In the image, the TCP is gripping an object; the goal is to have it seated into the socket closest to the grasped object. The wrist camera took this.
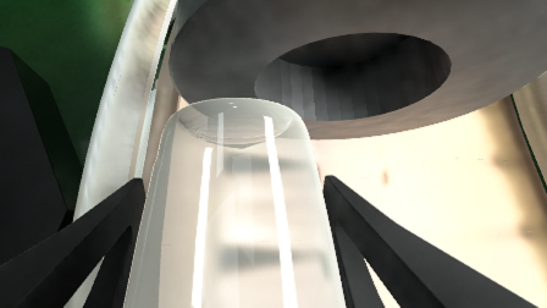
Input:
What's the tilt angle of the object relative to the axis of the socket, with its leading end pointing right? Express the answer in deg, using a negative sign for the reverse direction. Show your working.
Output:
Leading end at (235, 121)
50 mm back along its center line: (235, 286)
If it were straight, that would be at (229, 286)
The difference has a component of 5.0 px right
At about 3.44 px/mm, that's 5.0 / 3.44 = 1.5 mm
Its tail end leans asin(1.5 / 50) = 2° that way, so its leading end points left
=> -2
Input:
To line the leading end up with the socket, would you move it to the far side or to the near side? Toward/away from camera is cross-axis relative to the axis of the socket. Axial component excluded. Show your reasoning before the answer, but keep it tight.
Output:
Leading end at (235, 121), socket at (345, 88)
Gap along the axis ≈ 5.8 mm
Pushed straight in, it lands at (236, 106)
Its miss has a component of 14.1 px to the far side
Scale that way ≈ 1.23 px/mm
Offset = 14.1 / 1.23 = 11.5 mm
=> Near side
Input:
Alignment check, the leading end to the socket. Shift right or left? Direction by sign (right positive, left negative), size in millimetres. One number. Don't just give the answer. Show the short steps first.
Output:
Leading end at (235, 121), socket at (345, 88)
Gap along the axis ≈ 5.8 mm
Pushed straight in, it lands at (236, 106)
Its miss has a component of 109.1 px left
Scale that way ≈ 2.94 px/mm
Offset = 109.1 / 2.94 = 37.1 mm
=> 37.1
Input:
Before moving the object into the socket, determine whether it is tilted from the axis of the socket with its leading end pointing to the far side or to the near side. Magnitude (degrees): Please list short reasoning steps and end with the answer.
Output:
Leading end at (235, 121)
50 mm back along its center line: (235, 286)
If it were straight, that would be at (229, 286)
The difference has a component of 0.8 px to the far side
At about 0.73 px/mm, that's 0.8 / 0.73 = 1.1 mm
Its tail end leans asin(1.1 / 50) = 1° that way, so its leading end points to the near side
=> Near side, 1 degree
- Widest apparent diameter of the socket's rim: 199 px
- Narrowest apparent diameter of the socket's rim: 85 px
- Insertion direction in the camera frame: [0.02, -0.89, 0.45]
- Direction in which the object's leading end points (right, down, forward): [-0.01, -0.90, 0.44]
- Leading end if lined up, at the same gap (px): (347, 105)
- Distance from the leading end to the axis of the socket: 38.8 mm
